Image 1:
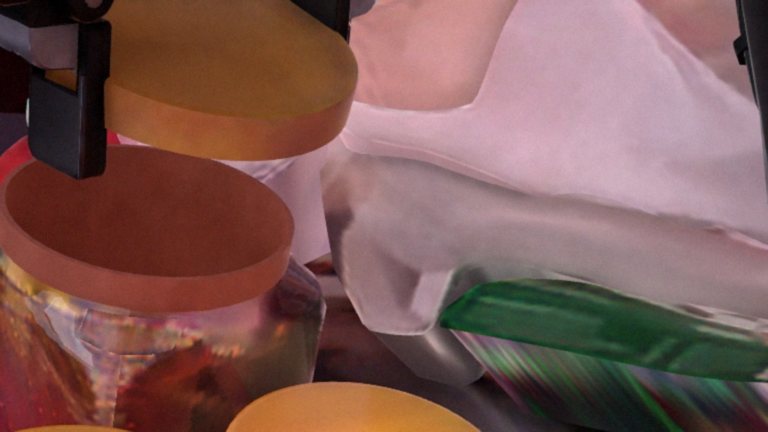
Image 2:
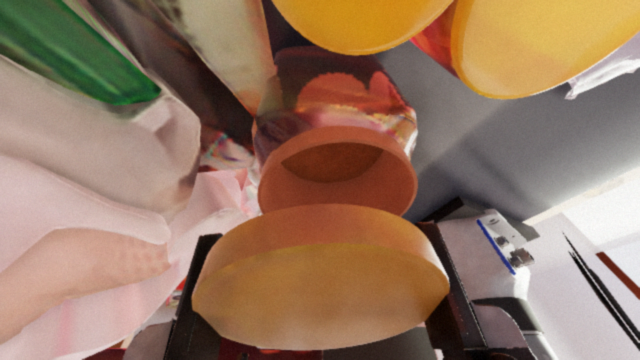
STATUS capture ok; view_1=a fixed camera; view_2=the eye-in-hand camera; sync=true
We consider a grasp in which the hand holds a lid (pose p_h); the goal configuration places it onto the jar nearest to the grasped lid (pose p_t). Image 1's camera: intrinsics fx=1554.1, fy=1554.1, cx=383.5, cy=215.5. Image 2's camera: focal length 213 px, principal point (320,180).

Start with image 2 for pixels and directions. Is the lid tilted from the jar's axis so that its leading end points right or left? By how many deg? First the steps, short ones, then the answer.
Leading end at (321,280)
10 mm back along its center line: (323,311)
If it were straight, that would be at (322,312)
The difference has a component of 0.7 px right
At about 3.04 px/mm, that's 0.7 / 3.04 = 0.2 mm
Its tail end leans asin(0.2 / 10) = 1° that way, so its leading end points left
Answer: 1 degree left
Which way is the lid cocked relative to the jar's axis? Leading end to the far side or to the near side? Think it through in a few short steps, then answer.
If it were straight, the lid would be seen about 71° from end-on
It's seen about 64° from end-on
Its tail end leans 71 - 64 = 7° to the near side, so its leading end points to the far side
Answer: far side
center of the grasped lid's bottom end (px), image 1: (193,74)
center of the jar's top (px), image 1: (149,206)
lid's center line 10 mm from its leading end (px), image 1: (202,38)
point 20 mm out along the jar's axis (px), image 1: (158,134)
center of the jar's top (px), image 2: (337,203)
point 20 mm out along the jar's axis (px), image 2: (341,242)
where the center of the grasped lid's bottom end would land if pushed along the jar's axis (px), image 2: (318,204)
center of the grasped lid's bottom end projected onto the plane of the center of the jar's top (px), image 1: (176,199)
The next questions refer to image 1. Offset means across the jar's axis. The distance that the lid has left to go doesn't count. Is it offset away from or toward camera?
Away
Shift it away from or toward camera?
Toward
